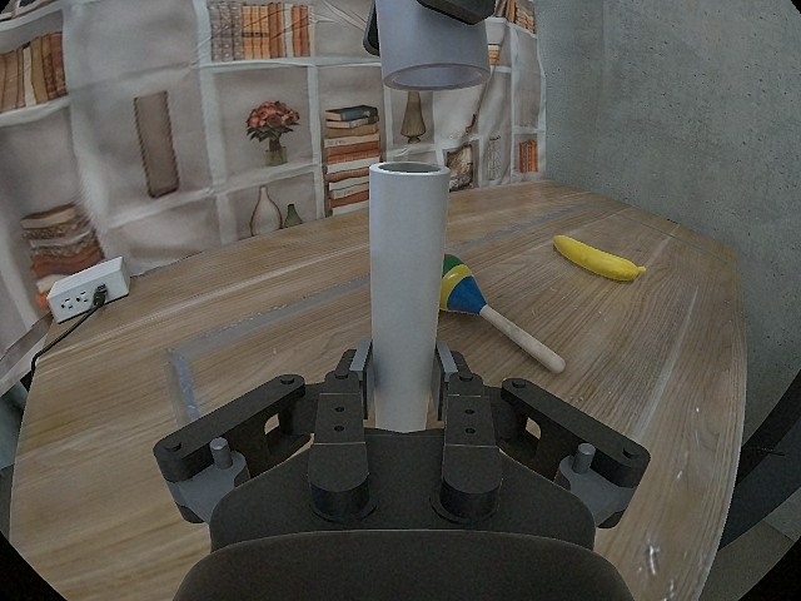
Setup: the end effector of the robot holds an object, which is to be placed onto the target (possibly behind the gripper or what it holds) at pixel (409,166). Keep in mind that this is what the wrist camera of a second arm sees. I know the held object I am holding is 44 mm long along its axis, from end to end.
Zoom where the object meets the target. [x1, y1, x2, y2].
[320, 0, 570, 250]
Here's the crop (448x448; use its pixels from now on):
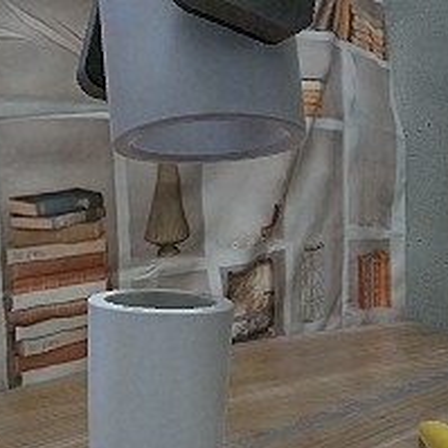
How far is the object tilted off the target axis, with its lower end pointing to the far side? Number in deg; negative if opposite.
-9.8
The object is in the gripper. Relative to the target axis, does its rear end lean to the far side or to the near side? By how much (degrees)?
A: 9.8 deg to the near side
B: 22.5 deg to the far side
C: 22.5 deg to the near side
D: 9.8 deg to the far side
D
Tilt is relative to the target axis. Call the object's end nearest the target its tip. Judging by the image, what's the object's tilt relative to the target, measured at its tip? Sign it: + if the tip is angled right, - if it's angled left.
6.0°
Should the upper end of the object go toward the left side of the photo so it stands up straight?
No
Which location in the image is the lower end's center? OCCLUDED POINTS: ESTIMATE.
(209, 143)
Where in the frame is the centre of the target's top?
(160, 298)
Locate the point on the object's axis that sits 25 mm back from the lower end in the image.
(197, 22)
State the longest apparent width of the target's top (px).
146 px
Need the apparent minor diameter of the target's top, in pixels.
23 px
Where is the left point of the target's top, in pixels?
(87, 297)
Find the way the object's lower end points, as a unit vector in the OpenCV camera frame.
[0.08, 0.93, 0.37]
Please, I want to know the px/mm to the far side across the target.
0.9
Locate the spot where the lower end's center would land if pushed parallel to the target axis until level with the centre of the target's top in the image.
(203, 300)
